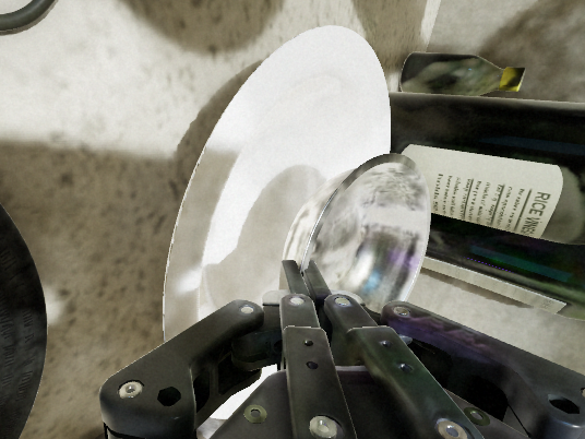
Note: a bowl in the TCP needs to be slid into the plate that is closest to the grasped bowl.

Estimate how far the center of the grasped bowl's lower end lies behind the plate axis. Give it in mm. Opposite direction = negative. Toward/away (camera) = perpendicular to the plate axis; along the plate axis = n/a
+0.8

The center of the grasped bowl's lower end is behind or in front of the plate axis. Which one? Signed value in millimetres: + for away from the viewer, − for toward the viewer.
+0.8

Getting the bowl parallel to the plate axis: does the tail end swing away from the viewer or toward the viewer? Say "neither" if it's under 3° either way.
Away

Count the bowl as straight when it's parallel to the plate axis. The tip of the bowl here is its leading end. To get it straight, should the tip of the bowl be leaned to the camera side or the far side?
Lean it 14° to the camera side.

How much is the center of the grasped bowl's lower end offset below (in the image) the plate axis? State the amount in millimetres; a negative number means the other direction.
-0.4

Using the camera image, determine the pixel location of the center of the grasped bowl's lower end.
(327, 246)

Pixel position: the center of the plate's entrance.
(312, 242)

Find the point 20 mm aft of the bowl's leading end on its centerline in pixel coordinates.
(355, 256)

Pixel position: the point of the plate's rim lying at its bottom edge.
(258, 390)

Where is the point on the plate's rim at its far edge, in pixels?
(359, 258)

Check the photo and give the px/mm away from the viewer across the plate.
0.7

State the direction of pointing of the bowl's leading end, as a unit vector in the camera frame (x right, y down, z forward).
[-0.58, -0.26, 0.77]

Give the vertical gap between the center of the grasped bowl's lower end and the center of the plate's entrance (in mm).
9.4

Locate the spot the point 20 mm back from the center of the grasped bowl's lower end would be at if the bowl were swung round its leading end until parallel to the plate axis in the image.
(359, 257)
